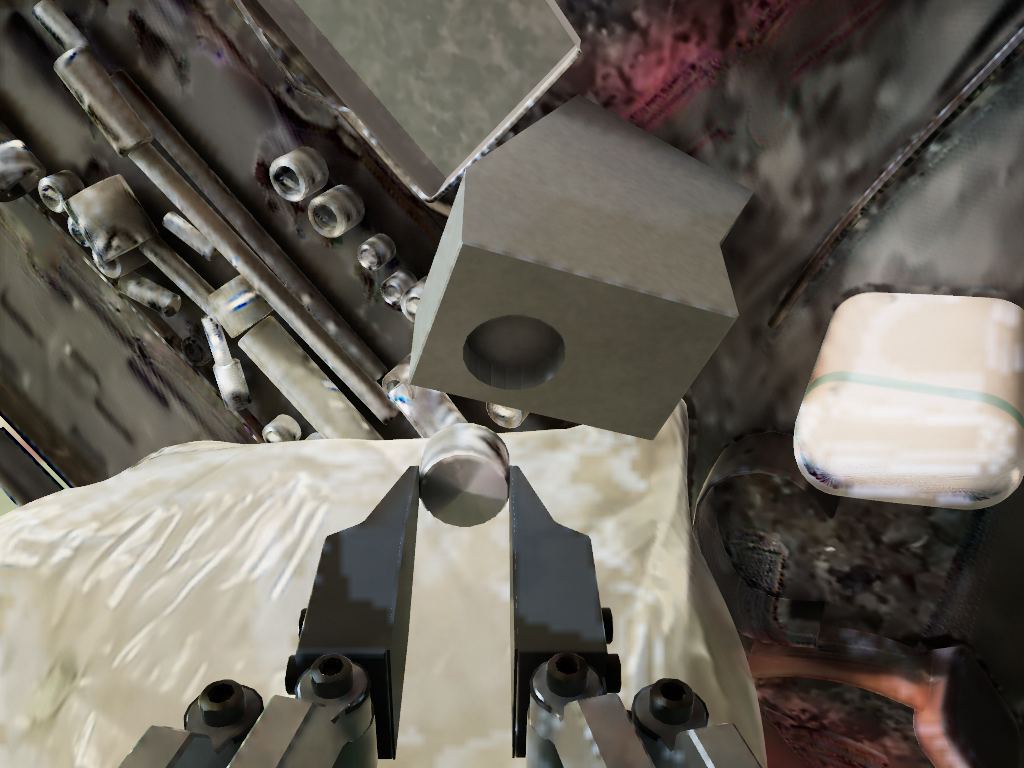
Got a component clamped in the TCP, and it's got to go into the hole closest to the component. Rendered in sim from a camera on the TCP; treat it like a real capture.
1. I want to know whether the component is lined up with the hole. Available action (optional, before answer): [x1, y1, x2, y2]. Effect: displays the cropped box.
[320, 250, 620, 550]
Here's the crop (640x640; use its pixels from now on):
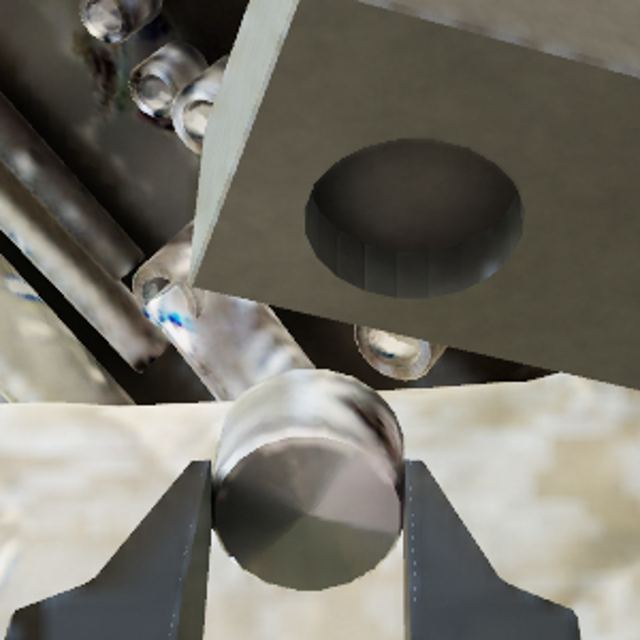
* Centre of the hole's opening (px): (414, 221)
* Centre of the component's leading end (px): (311, 446)
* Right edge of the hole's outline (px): (525, 223)
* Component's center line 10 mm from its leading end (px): (308, 503)
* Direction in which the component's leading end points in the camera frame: [-0.02, -0.46, 0.89]
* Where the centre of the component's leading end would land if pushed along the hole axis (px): (318, 271)
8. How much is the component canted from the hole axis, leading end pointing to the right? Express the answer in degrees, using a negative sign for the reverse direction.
0
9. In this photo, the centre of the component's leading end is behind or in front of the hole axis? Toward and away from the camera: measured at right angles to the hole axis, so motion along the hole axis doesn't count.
Behind
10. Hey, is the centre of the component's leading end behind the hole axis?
Yes
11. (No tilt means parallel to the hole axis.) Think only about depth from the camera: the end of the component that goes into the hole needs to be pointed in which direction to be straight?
Toward the camera
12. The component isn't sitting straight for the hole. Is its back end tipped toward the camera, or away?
Toward
